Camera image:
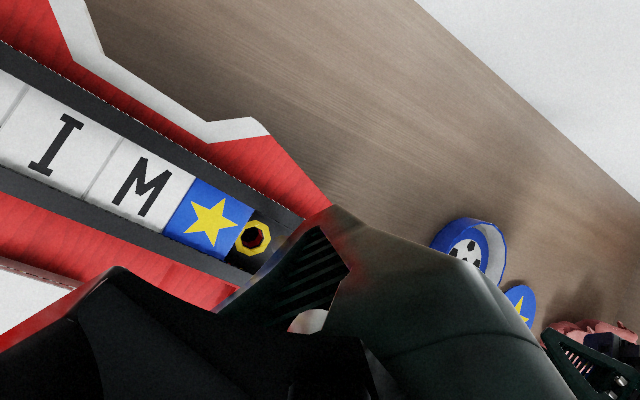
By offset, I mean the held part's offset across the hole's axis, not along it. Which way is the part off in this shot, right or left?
It's off to the right.
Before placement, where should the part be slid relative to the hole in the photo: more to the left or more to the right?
It should be slid more to the left.
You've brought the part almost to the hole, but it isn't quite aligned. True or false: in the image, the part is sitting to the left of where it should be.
False
